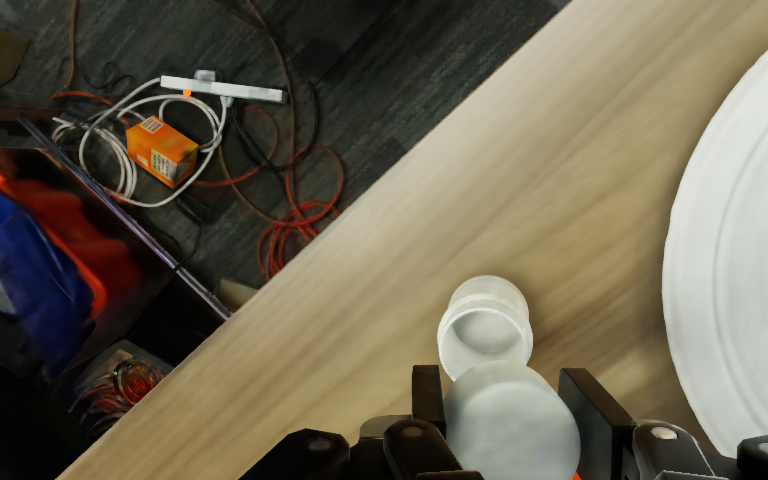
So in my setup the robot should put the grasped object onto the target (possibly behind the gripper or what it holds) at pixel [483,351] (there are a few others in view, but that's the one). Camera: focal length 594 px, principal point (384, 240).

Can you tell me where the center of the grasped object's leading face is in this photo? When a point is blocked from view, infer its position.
(499, 419)

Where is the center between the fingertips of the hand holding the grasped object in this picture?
(496, 397)

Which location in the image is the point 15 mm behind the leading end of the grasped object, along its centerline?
(511, 441)

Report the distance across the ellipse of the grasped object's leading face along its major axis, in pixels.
120

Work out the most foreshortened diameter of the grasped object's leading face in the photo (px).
117

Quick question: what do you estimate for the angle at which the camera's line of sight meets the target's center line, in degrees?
19

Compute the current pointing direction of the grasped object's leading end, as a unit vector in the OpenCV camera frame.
[0.01, -0.05, 1.00]

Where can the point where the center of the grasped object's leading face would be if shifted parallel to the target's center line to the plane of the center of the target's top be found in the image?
(500, 370)

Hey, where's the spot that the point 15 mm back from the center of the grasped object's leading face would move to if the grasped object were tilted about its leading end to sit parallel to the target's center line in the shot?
(499, 446)

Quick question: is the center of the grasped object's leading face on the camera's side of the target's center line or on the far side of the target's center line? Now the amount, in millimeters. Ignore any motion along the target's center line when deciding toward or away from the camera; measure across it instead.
6 mm to the far side

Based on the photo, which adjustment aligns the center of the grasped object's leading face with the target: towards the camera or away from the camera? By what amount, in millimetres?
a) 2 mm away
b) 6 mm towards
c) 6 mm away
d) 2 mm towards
b

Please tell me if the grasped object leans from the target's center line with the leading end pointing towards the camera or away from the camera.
away

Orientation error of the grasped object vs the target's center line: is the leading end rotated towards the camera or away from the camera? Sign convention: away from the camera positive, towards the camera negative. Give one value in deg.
6

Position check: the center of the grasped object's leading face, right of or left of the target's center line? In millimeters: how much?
6 mm right
